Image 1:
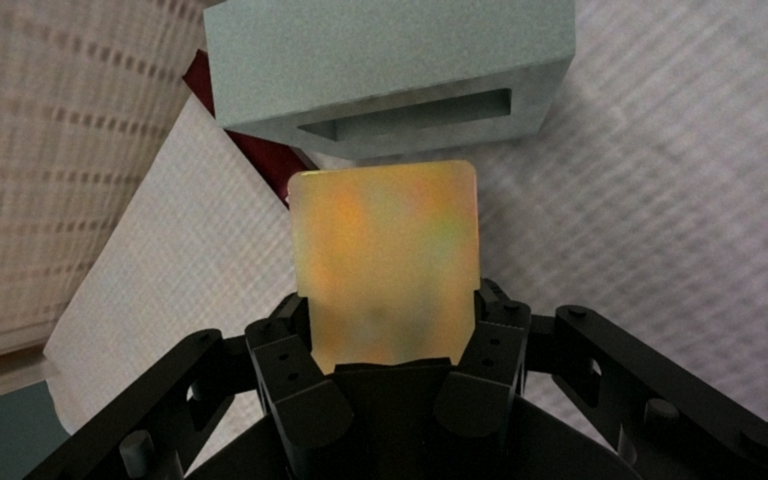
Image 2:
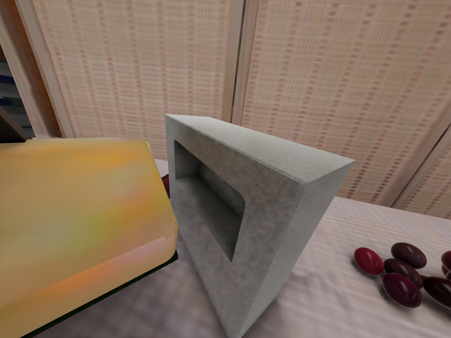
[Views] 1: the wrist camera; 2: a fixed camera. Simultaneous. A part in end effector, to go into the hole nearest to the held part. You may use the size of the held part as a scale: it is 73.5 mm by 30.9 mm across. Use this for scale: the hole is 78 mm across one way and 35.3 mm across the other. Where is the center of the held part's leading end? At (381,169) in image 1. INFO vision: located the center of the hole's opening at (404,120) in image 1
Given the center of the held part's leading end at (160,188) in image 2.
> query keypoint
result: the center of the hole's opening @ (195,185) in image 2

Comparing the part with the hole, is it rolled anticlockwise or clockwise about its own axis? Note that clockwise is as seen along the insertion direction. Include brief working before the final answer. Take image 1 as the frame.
Across its leading end, its midline runs from (297,175) to (469,162)
Matched to the hole, that would run from (307,176) to (470,159)
So it's rolled about 16° clockwise
=> Clockwise
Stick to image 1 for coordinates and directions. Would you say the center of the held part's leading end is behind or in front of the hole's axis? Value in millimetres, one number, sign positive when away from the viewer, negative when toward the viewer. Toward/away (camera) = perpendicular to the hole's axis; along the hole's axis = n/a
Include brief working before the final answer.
Image 1: leading end at (381,169), hole at (404,120)
Image 2: leading end at (160,188), hole at (195,185)
Let g be the gap along the axis, d the offset away from image 1's camera, and s the offset to the right in image 1
s ≈ -10.5 mm
In image 1 it looks 18.4 mm out along the axis: 0.97 g + 0.25 d + 0.01 s = 18.4
In image 2 it looks -3.0 mm across the axis (down is positive): 0.59 d + 0.81 s = -3.0
Solving: g = 16.7 mm, d = 9.3 mm
=> 9.3
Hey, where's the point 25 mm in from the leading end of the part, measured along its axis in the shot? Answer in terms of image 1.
(385,227)
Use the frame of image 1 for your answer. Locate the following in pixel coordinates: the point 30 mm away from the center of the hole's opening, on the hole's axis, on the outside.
(409,198)
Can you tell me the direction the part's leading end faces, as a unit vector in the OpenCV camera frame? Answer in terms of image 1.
[-0.07, -0.99, -0.11]
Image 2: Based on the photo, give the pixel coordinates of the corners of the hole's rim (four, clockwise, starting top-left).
(173,138), (247,199), (231,263), (175,179)
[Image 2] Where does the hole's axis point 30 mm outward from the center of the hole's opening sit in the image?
(134,200)
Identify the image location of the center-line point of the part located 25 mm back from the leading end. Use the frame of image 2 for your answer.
(105,201)
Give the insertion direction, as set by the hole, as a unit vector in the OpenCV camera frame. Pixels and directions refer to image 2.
[0.81, -0.16, 0.57]
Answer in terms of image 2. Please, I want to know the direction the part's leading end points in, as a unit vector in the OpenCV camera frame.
[0.81, -0.16, 0.56]
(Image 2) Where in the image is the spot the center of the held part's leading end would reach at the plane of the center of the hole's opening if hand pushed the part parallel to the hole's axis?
(187,182)
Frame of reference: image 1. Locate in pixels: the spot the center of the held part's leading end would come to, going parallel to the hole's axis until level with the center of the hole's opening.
(378,128)
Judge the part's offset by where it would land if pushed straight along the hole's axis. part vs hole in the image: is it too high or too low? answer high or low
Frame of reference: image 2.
high
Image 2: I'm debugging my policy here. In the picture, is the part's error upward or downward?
Upward
